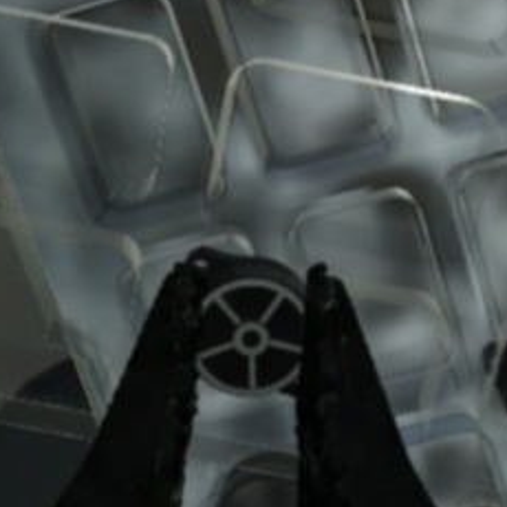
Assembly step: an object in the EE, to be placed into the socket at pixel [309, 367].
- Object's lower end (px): (250, 318)
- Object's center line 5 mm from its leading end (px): (250, 333)
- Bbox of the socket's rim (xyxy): [163, 264, 459, 466]
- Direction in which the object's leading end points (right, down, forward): [-0.08, -0.18, 0.98]
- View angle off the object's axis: 24.6 deg
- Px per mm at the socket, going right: 6.4
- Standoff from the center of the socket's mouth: 9 mm
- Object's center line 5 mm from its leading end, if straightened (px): (247, 334)

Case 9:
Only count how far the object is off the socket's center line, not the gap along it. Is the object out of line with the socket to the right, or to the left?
left

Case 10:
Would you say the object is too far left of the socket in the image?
Yes

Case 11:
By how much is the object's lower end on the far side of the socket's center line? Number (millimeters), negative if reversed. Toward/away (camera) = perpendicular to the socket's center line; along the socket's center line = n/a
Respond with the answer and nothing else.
-11

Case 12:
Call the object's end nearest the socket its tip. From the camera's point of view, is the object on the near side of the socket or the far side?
The near side.

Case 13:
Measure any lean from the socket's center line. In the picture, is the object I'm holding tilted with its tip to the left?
Yes
